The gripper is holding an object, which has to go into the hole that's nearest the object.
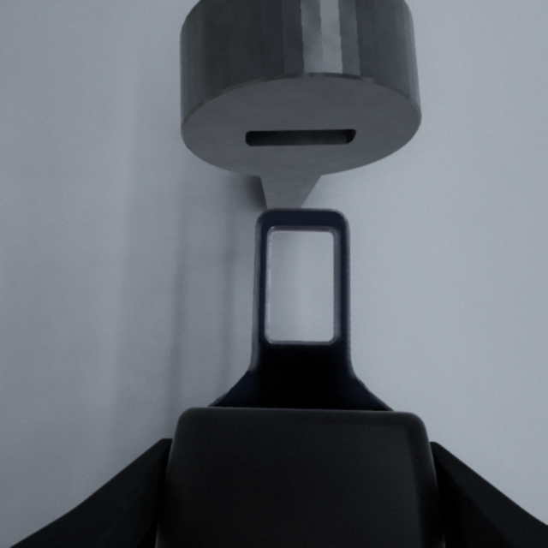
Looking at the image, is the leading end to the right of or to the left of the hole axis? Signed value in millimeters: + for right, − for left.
-0.2
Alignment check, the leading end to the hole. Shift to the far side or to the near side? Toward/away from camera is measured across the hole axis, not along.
Far side
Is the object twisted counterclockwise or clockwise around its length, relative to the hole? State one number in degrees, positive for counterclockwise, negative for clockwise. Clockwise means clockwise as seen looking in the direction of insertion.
5
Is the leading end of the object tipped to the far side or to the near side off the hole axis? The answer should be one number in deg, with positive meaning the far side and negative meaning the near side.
3
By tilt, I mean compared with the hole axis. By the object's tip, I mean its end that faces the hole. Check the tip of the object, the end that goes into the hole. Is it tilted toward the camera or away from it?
Away from it
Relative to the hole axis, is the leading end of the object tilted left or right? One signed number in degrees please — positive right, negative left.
3
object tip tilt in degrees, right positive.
3
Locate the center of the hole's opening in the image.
(300, 138)
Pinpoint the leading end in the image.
(302, 209)
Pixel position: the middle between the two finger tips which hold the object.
(297, 463)
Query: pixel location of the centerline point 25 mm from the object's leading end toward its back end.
(301, 326)
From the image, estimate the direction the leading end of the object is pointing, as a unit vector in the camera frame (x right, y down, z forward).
[0.02, -0.98, 0.21]
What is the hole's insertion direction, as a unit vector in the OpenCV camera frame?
[-0.04, -0.99, 0.16]
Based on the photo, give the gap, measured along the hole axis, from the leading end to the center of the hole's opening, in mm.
19.5
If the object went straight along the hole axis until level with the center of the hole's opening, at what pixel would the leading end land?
(298, 123)
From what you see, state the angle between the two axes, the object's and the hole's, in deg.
4
